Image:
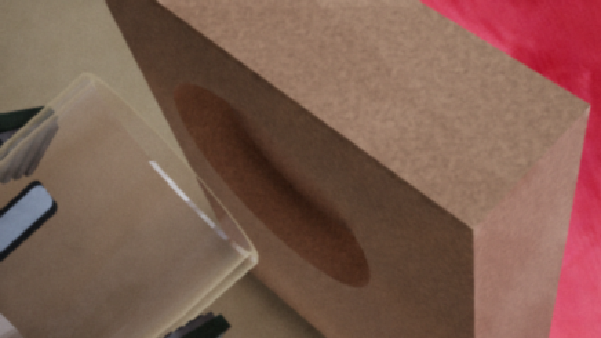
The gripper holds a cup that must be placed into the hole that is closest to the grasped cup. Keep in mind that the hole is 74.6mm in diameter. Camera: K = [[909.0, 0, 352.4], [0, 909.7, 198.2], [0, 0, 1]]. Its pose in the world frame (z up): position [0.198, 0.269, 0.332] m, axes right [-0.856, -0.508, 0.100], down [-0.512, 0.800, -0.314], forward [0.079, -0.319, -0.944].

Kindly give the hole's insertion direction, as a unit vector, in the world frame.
[-0.21, -0.98, 0.00]

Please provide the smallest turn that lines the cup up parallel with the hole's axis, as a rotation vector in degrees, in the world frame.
[14, -3, 5]

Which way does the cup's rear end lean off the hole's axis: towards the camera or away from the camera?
away

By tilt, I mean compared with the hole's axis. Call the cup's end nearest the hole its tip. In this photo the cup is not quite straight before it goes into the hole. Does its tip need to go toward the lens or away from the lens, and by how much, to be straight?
Away from the lens, 16°

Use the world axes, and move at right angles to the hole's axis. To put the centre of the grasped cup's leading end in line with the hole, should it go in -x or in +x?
-x

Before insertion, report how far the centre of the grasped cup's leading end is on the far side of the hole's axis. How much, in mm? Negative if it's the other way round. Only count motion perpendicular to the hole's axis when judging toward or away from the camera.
+6

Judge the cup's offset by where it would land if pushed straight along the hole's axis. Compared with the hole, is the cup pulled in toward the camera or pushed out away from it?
Pushed out
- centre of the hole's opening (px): [269, 189]
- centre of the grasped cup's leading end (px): [176, 166]
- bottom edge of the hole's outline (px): [361, 287]
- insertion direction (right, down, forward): [0.68, -0.67, 0.29]
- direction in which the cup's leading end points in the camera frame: [0.75, -0.67, 0.03]
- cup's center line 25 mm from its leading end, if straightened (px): [106, 228]
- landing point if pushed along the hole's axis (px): [211, 134]
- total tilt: 16°
